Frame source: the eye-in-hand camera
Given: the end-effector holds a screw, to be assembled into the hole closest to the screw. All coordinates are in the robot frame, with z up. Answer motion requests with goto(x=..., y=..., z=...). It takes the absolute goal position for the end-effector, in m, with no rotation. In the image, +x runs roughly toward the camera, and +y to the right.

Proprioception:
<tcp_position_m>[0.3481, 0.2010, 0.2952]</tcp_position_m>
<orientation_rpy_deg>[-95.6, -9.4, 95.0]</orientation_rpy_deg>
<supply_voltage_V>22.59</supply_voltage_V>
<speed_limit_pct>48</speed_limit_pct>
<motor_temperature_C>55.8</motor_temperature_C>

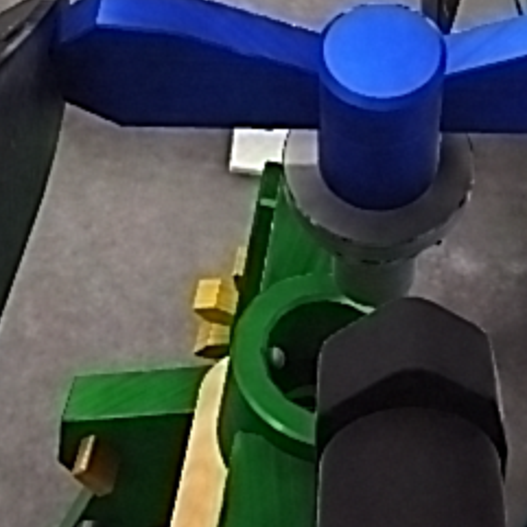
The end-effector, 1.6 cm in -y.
goto(x=0.3481, y=0.1850, z=0.2952)
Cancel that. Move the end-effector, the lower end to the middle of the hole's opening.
goto(x=0.3511, y=0.1980, z=0.2800)
